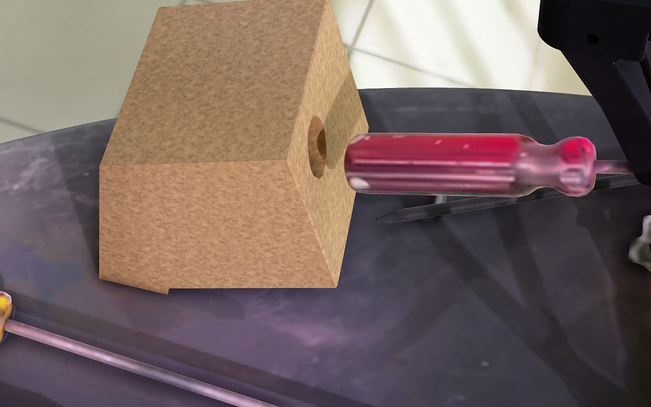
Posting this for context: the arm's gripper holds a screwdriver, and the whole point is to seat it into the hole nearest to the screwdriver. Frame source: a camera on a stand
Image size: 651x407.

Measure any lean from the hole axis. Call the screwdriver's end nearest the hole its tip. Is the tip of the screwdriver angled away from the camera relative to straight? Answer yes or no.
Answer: yes

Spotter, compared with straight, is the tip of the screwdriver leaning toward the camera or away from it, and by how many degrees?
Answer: Away from the camera, 5°

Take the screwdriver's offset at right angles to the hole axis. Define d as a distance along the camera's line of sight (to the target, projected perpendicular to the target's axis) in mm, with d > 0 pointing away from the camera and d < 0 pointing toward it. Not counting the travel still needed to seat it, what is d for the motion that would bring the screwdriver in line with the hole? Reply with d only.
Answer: -2

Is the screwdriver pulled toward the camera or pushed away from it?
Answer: pushed

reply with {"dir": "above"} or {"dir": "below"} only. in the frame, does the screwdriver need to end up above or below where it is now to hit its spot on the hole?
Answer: {"dir": "above"}

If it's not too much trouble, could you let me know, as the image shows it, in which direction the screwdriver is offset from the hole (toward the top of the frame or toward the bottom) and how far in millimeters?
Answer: Toward the bottom of the frame, 5 mm

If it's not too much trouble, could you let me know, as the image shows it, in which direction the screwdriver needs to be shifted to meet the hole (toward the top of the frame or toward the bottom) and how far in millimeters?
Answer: Toward the top of the frame, 5 mm

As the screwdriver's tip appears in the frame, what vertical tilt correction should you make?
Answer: Tip tilted down
